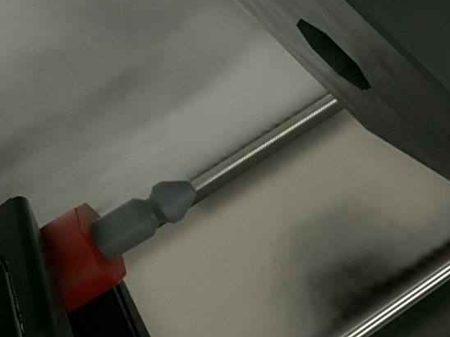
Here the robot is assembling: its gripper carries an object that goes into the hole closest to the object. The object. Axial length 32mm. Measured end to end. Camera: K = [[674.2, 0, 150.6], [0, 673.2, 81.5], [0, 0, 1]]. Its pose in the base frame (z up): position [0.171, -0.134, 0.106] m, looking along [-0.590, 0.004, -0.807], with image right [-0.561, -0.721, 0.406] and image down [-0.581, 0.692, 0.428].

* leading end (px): [193, 187]
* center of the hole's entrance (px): [332, 55]
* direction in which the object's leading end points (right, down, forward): [0.84, -0.53, -0.14]
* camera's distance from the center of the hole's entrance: 9.2 cm
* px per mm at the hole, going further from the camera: 1.6
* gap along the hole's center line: 25.6 mm
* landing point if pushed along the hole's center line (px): [327, 58]
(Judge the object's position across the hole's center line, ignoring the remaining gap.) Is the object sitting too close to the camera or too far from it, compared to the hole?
Too far
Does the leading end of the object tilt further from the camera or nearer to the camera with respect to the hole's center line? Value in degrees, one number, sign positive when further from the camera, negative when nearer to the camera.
-6.3
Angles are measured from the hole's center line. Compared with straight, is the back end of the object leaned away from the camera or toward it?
Away from the camera
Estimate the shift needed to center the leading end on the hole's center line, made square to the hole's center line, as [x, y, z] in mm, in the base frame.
[2.6, 0.0, 2.7]
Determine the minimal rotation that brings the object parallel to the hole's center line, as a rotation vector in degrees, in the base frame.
[13, 0, 5]
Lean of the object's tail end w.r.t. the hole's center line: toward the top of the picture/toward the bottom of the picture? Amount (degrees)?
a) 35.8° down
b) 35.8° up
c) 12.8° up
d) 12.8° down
c
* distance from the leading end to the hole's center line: 3.8 mm
